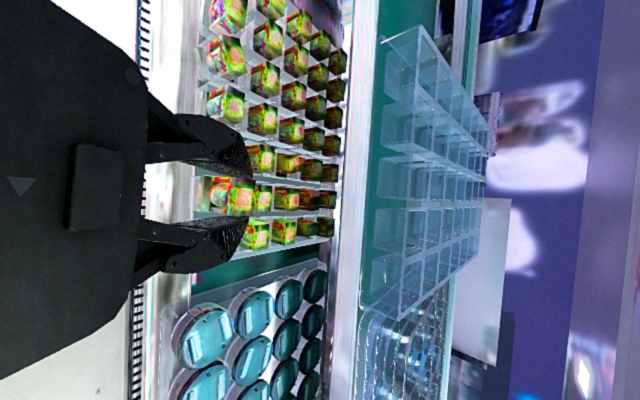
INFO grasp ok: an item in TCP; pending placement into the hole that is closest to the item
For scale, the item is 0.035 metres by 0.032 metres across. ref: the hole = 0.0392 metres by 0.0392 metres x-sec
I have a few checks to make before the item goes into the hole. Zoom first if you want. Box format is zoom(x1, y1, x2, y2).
zoom(130, 120, 270, 260)
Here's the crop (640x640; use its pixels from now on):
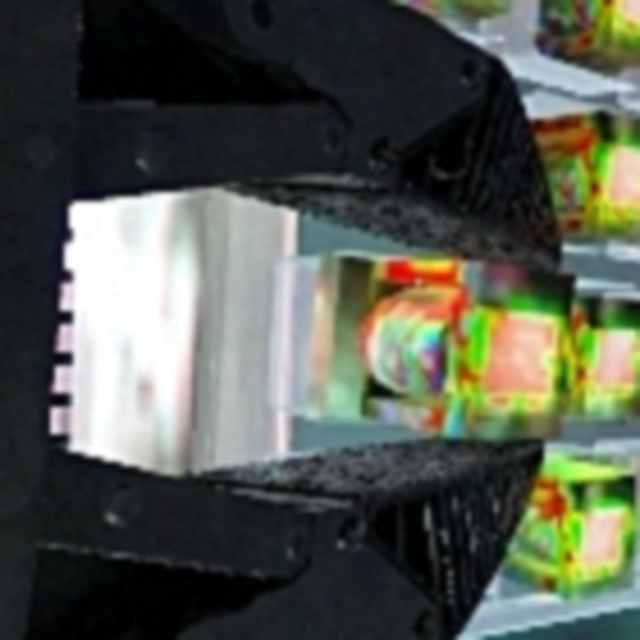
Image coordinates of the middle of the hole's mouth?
(410, 343)
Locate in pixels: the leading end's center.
(387, 338)
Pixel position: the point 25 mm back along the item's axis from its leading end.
(447, 345)
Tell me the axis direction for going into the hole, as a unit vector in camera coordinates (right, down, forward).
[-0.78, -0.07, 0.62]
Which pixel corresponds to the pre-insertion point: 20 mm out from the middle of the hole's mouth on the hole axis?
(454, 348)
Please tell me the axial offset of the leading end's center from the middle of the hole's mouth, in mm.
18.5
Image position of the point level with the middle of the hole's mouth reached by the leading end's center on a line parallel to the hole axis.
(347, 333)
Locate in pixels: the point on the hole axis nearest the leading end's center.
(451, 348)
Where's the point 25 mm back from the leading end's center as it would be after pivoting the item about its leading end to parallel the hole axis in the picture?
(447, 345)
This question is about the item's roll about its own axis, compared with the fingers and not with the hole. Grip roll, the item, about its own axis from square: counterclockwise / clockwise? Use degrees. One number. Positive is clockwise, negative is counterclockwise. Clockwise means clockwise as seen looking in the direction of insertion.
0
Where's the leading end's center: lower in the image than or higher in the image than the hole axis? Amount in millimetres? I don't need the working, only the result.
0.5 mm higher
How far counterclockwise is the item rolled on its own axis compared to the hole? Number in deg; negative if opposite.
-1
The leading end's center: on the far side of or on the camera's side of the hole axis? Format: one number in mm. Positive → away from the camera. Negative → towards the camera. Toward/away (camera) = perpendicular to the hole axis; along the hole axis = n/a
-14.9
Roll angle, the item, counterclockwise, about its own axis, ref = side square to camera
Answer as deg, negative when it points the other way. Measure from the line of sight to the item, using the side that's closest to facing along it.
2
